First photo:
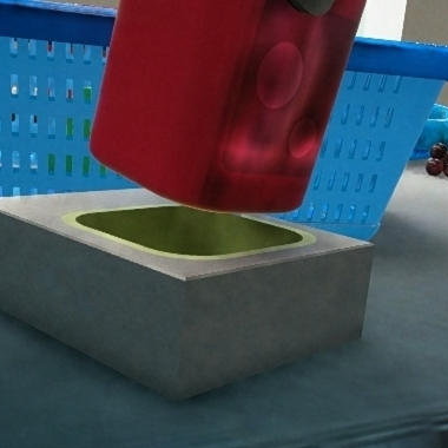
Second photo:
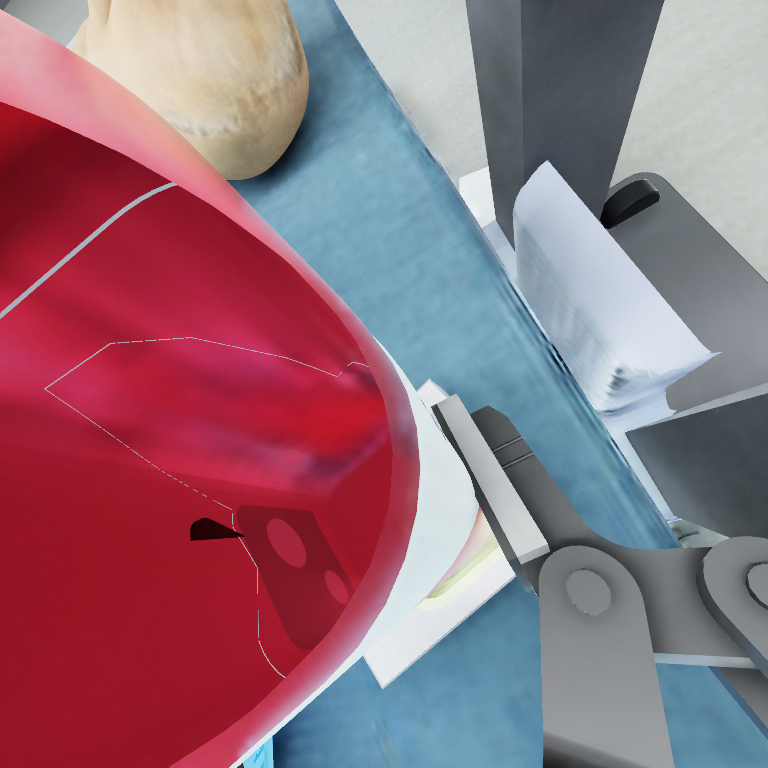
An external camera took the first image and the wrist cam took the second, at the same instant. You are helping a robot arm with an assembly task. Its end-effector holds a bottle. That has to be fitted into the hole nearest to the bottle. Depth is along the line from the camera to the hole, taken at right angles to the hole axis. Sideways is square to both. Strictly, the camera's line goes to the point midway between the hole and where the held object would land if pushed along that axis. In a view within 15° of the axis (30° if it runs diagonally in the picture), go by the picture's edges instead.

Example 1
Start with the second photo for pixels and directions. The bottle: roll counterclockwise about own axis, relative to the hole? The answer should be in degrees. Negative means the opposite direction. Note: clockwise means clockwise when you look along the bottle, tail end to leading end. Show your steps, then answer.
Across its leading end, its midline runs from (354, 555) to (454, 467)
Matched to the hole, that would run from (354, 555) to (453, 466)
So it's rolled about 0°
Final answer: 0
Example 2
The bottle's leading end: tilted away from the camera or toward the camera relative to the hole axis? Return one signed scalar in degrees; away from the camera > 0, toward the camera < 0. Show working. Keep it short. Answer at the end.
Leading end at (404, 510)
50 mm back along its center line: (362, 503)
If it were straight, that would be at (350, 533)
The difference has a component of 19.7 px toward the camera
At about 2.93 px/mm, that's 19.7 / 2.93 = 6.7 mm
Its tail end leans asin(6.7 / 50) = 8° that way, so its leading end points away from the camera
Final answer: 8
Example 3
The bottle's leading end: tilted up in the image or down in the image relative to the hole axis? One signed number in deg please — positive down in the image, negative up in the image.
7
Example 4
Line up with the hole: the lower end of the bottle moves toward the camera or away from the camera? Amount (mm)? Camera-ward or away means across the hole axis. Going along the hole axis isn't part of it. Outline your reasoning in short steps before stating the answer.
The second photo: leading end at (404, 510), hole at (423, 508)
The first photo: leading end at (194, 185), hole at (190, 227)
Let g be the gap along the axis, d the offset away from the second photo's camera, and s the offset downward in the second photo
s ≈ -2.5 mm
In the second photo it looks 8.2 mm out along the axis: 0.31 g + 0.95 d + 0.02 s = 8.2
In the first photo it looks 14.1 mm out along the axis: 0.98 g + 0.19 d - 0.1 s = 14.1
Solving: g = 13.3 mm, d = 4.3 mm
Final answer: Toward, 4.3 mm
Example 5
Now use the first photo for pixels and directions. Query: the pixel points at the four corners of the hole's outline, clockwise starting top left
(55, 215), (193, 203), (322, 238), (185, 260)
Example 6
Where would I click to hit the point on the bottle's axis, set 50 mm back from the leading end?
(234, 34)
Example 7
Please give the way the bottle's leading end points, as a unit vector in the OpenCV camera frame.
[-0.27, 0.91, 0.32]
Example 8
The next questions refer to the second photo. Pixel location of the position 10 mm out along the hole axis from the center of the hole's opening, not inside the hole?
(417, 511)
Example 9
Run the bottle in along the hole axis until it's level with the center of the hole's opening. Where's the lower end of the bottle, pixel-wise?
(413, 507)
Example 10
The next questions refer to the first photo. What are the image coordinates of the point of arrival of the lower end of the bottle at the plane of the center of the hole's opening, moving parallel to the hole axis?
(191, 224)
